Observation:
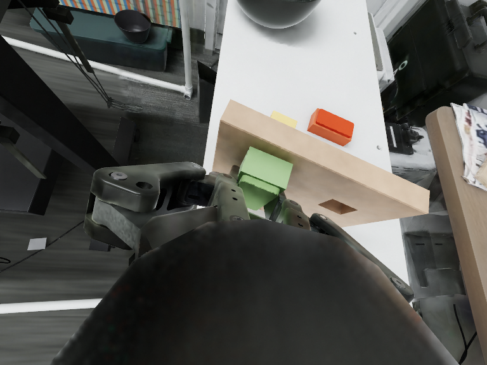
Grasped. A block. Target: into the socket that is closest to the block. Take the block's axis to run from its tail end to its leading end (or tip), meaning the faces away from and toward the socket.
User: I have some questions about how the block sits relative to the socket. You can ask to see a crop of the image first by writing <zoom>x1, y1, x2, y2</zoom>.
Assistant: <zoom>190, 90, 330, 230</zoom>
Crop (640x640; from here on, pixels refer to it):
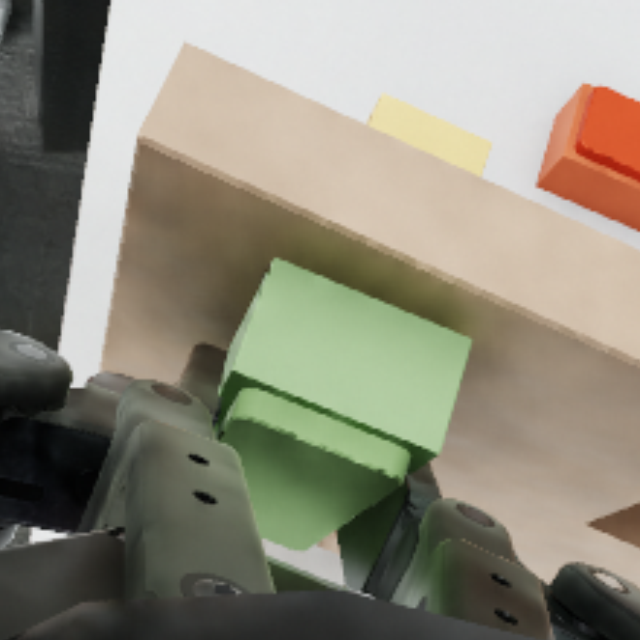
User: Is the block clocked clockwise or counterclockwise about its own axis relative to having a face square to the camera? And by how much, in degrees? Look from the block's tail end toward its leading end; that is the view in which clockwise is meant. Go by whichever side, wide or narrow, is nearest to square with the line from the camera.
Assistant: 8 deg clockwise
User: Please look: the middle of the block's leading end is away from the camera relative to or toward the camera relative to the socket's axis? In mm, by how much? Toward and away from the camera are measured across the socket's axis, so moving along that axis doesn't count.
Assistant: 6.3 mm toward
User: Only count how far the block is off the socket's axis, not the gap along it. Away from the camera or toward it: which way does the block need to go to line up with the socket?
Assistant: away
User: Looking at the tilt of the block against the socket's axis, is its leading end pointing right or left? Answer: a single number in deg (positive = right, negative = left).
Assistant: -2
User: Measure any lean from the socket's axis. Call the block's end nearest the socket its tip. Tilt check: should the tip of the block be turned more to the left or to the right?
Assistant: right
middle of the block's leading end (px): (316, 373)
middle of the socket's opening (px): (313, 378)
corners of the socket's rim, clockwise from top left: (270, 261), (468, 350), (344, 460), (203, 399)
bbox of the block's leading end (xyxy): [203, 256, 473, 455]
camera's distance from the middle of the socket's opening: 17.9 cm
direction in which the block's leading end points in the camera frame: [0.32, -0.88, 0.35]
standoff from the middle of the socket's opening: 1.7 mm
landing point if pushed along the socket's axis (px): (319, 365)
